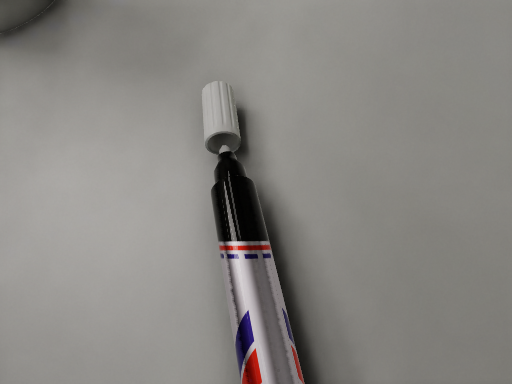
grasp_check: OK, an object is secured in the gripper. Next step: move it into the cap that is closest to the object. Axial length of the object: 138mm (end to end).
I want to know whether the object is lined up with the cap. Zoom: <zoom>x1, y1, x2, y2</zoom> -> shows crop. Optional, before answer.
<zoom>140, 100, 280, 240</zoom>
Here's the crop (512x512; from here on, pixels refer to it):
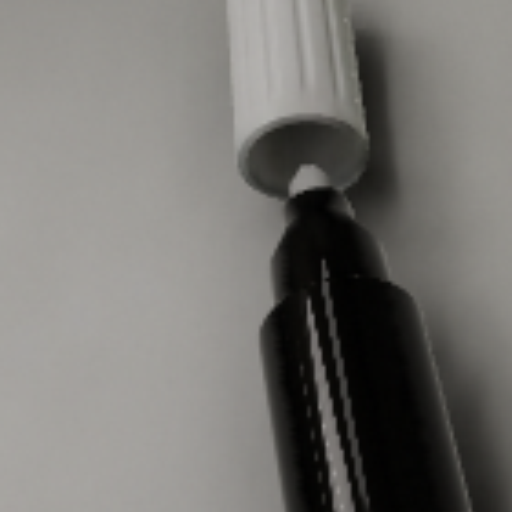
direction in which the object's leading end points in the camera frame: [-0.19, -0.76, 0.62]
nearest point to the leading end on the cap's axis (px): (305, 186)
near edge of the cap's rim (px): (299, 121)
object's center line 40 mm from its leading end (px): (376, 502)
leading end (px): (307, 168)
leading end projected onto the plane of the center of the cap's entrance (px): (304, 142)

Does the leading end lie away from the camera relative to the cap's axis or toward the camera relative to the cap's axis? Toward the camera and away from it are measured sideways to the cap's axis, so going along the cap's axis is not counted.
toward

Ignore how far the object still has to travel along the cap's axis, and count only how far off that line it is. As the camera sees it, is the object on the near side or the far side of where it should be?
the near side
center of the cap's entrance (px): (303, 160)

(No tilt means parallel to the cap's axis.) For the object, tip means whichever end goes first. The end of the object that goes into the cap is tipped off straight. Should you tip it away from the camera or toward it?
toward
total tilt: 6°
